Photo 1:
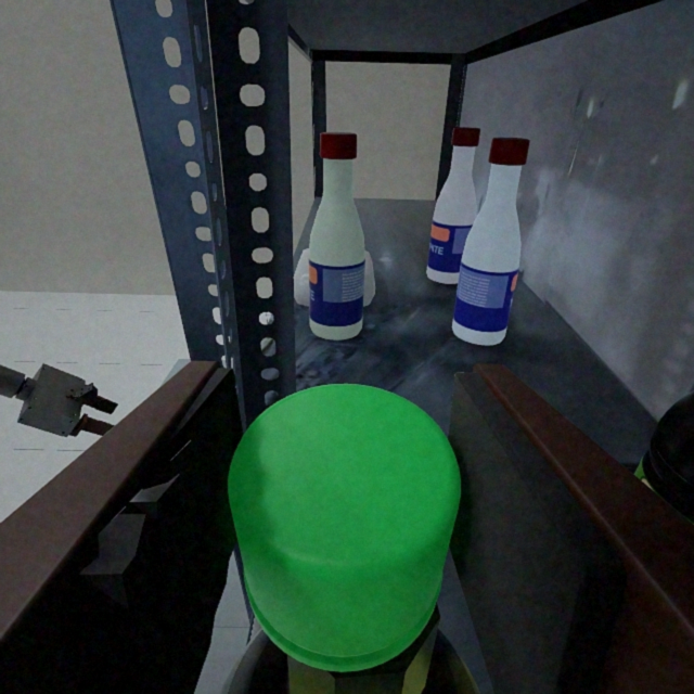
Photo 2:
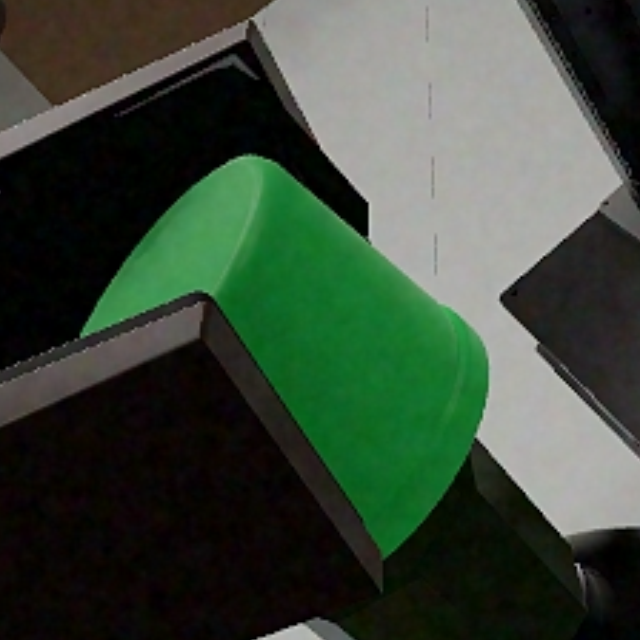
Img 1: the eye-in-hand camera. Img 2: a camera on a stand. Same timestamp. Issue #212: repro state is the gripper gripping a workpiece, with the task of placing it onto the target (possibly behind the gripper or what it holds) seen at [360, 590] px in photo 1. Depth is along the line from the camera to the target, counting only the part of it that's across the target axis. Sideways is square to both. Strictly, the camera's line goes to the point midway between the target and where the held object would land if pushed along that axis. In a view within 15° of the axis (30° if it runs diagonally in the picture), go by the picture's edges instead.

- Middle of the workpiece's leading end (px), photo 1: [343, 557]
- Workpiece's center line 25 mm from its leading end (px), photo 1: [344, 457]
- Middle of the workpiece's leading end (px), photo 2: [368, 455]
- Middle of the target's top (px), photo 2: [369, 512]
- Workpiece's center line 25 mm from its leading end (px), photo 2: [153, 291]
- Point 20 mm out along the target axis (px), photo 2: [232, 377]
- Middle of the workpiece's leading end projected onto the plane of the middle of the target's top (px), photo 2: [392, 480]
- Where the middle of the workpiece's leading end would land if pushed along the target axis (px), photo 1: [342, 573]
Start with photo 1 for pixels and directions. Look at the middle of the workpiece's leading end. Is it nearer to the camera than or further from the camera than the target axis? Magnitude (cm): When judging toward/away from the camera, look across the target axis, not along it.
Further, 0.3 cm
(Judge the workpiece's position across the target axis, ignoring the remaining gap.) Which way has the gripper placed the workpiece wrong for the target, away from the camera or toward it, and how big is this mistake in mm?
Away from the camera, 3 mm.
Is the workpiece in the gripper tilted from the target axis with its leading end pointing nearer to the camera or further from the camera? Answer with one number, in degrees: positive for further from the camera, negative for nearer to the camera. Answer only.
9
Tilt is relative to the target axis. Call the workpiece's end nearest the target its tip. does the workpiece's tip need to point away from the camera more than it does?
no
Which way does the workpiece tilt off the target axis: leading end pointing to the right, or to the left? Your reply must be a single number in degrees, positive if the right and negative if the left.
0
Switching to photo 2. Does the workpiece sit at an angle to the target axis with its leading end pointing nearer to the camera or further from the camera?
Nearer
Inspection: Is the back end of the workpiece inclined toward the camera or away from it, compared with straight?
The back end is inclined 5° away from the camera.
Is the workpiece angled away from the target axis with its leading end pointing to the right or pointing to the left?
Right
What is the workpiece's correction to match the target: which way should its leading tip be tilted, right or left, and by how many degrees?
Left, 7 degrees
